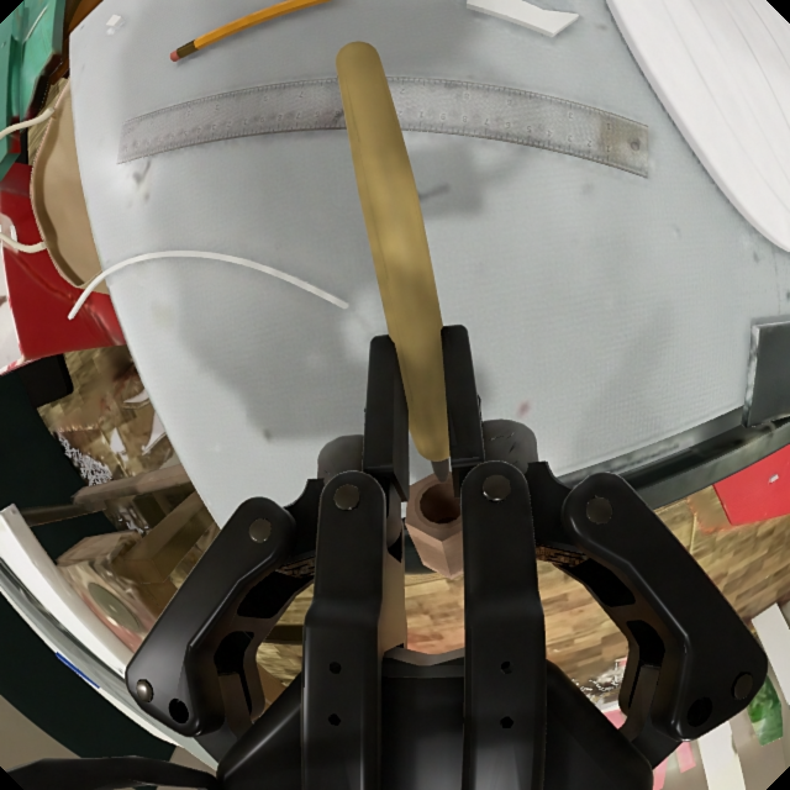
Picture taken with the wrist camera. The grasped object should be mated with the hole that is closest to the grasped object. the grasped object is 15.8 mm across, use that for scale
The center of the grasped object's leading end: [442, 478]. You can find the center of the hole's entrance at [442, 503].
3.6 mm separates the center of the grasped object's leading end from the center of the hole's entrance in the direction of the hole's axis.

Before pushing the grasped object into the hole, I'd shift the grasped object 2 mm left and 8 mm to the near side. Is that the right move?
No. Tilt the grasped object's tail end 5 degrees to the near side, pivoting on its leading end. Then make that move, and guide it straight in.

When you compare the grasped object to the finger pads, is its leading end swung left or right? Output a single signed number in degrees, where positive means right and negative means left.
1
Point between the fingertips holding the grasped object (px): [422, 352]
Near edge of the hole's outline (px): [446, 523]
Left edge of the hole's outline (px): [419, 507]
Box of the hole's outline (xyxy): [419, 483, 465, 524]
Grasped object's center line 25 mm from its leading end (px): [435, 433]
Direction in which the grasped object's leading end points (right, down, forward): [0.19, 0.73, 0.65]
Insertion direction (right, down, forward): [0.20, 0.68, 0.71]
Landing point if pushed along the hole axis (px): [443, 483]
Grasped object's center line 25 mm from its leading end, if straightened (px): [435, 438]
